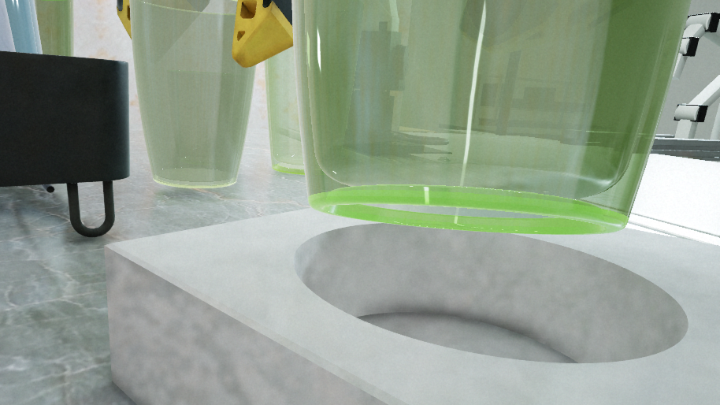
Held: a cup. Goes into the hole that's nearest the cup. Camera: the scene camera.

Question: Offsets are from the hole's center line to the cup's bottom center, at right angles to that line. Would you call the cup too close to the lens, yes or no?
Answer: No
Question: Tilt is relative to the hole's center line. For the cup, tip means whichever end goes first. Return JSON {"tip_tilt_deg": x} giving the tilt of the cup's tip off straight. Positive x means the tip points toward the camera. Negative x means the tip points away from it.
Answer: {"tip_tilt_deg": 17}
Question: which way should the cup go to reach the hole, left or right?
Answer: right
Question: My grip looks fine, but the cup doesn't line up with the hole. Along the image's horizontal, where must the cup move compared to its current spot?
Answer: To the right of it.
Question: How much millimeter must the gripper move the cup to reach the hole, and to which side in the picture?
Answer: 4.6 mm to the right
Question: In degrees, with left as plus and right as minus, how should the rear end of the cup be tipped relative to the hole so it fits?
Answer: -4°
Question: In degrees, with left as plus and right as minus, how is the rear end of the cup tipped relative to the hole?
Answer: +4°
